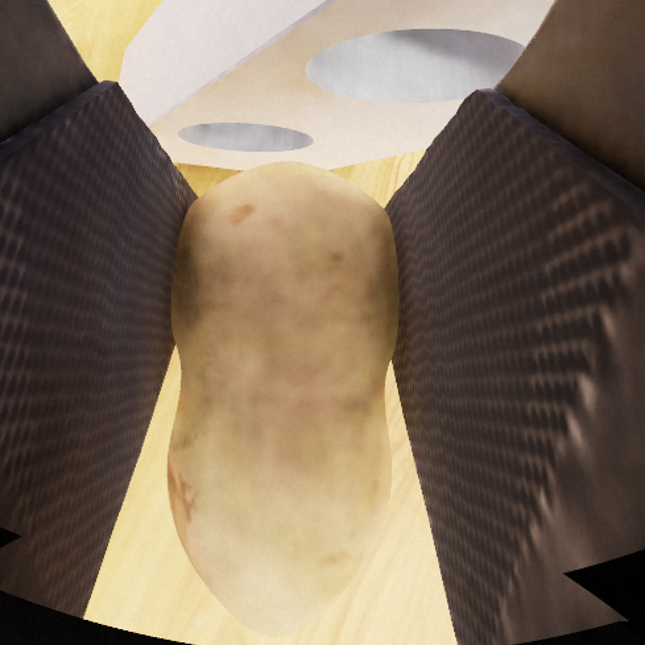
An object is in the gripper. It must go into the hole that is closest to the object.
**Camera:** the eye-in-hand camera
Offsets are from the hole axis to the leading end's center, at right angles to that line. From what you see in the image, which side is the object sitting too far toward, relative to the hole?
The left

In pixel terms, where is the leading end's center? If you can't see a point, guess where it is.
(291,162)

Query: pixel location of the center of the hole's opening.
(415,72)

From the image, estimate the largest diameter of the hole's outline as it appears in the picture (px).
229

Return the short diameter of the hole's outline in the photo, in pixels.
74

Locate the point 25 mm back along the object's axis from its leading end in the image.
(284,324)

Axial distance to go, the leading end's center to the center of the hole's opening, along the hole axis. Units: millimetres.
17 mm

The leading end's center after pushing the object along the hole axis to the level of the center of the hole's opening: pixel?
(294,72)

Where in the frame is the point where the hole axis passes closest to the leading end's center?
(421,165)
